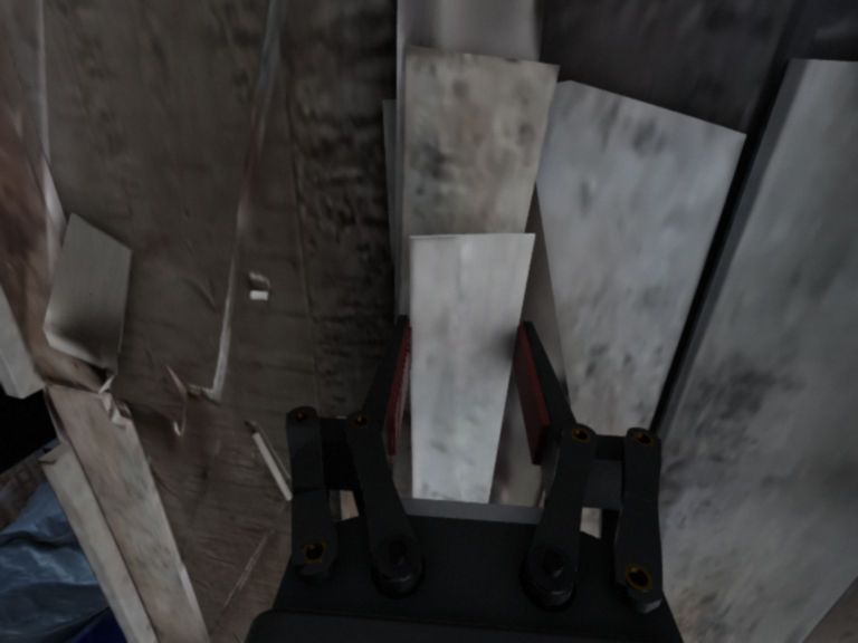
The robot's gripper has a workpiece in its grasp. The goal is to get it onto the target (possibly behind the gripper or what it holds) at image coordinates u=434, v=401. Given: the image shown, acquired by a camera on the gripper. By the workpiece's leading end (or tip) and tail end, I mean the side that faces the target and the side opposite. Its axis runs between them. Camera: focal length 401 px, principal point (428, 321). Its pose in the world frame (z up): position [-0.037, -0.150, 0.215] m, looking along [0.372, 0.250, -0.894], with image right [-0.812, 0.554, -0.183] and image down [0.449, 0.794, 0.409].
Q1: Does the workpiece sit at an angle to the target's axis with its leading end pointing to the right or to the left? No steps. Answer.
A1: left
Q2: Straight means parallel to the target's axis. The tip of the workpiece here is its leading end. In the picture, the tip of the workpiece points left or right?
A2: left
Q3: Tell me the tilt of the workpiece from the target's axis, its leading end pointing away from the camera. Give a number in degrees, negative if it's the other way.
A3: -2.0
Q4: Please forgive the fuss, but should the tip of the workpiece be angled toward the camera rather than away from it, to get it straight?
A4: No
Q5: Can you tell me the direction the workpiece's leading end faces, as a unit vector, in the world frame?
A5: [0.15, -0.19, -0.97]
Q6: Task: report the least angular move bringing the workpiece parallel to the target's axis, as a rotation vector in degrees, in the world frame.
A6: [11, 9, 0]
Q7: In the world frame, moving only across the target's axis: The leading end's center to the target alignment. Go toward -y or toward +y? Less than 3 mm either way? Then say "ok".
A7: -y
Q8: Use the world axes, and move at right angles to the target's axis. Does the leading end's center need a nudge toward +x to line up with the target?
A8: yes
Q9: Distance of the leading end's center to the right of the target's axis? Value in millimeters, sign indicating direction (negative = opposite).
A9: 16.1
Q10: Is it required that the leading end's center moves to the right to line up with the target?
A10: no
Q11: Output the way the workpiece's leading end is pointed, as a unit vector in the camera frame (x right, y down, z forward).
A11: [-0.05, -0.48, 0.87]
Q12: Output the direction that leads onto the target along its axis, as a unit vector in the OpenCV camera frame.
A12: [0.18, -0.41, 0.89]
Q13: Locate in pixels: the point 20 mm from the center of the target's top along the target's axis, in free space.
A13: (428, 421)
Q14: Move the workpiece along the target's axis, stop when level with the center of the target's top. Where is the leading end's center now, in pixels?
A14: (460, 405)
